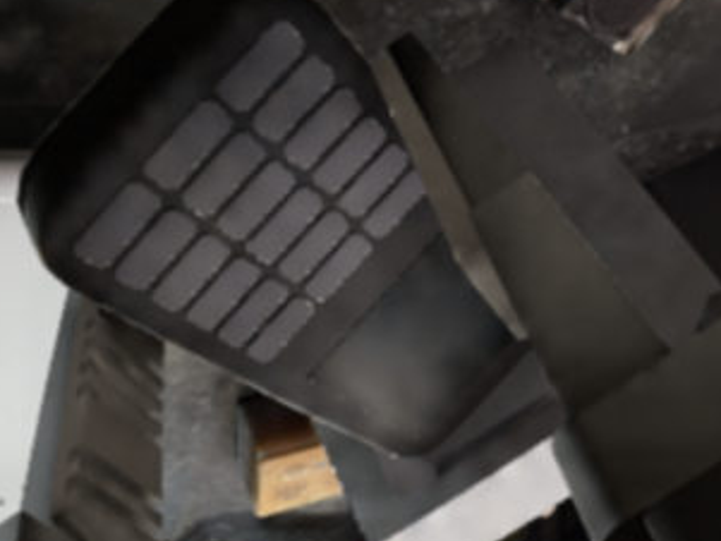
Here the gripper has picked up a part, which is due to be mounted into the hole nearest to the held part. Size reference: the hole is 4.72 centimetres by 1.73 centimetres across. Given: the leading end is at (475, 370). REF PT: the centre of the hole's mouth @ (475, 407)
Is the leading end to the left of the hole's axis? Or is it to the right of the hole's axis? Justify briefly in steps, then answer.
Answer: Leading end at (475, 370), hole at (475, 407)
Gap along the axis ≈ 2.7 mm
Pushed straight in, it lands at (479, 374)
Its miss has a component of 4.9 px to the right
Scale that way ≈ 4.69 px/mm
Offset = 4.9 / 4.69 = 1.0 mm
Answer: right

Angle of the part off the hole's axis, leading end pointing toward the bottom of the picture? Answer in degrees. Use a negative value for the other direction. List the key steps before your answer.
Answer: Leading end at (475, 370)
50 mm back along its center line: (355, 276)
If it were straight, that would be at (359, 273)
The difference has a component of 1.8 px toward the bottom of the picture
At about 5.88 px/mm, that's 1.8 / 5.88 = 0.3 mm
Its tail end leans asin(0.3 / 50) = 0° that way
Answer: 0

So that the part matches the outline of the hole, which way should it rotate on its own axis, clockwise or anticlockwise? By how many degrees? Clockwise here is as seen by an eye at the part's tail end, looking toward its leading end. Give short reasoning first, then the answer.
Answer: Across its leading end, its midline runs from (415, 431) to (534, 308)
Matched to the hole, that would run from (405, 417) to (545, 321)
So it's rolled about 13° anticlockwise
Answer: 13° clockwise

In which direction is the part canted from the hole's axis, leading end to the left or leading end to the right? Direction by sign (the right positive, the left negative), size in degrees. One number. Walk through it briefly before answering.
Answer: Leading end at (475, 370)
50 mm back along its center line: (355, 276)
If it were straight, that would be at (359, 273)
The difference has a component of 4.0 px to the left
At about 5.89 px/mm, that's 4.0 / 5.89 = 0.7 mm
Its tail end leans asin(0.7 / 50) = 1° that way, so its leading end points to the right
Answer: 1

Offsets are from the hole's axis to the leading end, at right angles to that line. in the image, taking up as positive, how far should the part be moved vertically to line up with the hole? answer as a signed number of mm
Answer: -7.0 mm

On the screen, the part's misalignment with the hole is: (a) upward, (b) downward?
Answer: (a) upward

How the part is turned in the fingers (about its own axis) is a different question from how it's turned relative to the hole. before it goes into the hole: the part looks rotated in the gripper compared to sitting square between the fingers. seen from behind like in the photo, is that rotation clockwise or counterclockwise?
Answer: counterclockwise

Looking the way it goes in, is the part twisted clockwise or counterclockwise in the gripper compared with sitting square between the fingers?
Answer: It's twisted counterclockwise in the gripper.

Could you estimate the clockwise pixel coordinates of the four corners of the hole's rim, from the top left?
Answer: (364, 434), (550, 309), (594, 374), (397, 502)

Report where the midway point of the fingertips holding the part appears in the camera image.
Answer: (256, 196)

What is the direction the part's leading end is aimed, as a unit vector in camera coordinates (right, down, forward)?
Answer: [0.43, 0.44, 0.79]

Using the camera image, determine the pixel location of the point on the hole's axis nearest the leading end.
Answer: (471, 404)

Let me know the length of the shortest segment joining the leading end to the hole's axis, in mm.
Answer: 7.1
